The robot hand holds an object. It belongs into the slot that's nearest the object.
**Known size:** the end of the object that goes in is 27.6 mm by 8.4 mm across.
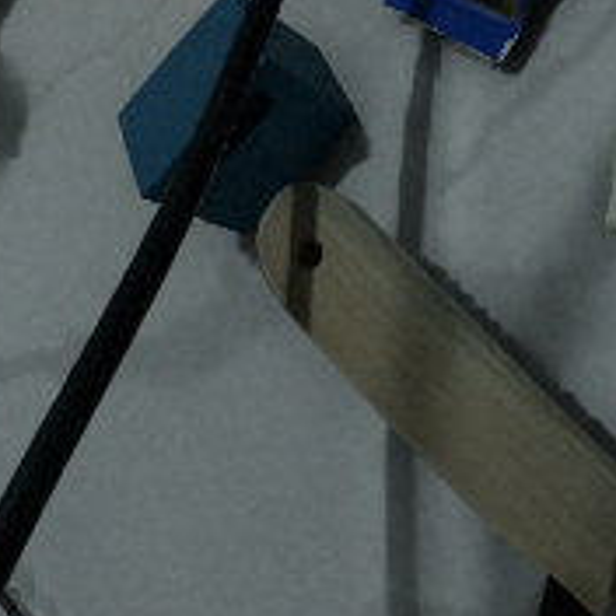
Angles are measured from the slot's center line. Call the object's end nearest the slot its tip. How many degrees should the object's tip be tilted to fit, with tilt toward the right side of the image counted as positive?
11°
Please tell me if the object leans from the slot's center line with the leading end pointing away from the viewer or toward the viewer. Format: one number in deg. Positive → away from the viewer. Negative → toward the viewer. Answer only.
+4
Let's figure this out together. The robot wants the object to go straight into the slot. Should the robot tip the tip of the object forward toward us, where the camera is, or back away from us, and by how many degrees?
Forward toward us, 4 degrees.
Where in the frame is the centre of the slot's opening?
[230, 134]
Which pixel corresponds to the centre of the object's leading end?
[278, 207]
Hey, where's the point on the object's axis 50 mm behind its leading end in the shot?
[398, 342]
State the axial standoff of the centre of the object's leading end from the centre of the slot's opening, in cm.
3.0 cm
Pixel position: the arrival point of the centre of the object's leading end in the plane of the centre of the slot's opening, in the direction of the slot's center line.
[241, 126]
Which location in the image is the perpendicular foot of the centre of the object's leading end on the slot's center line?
[266, 216]
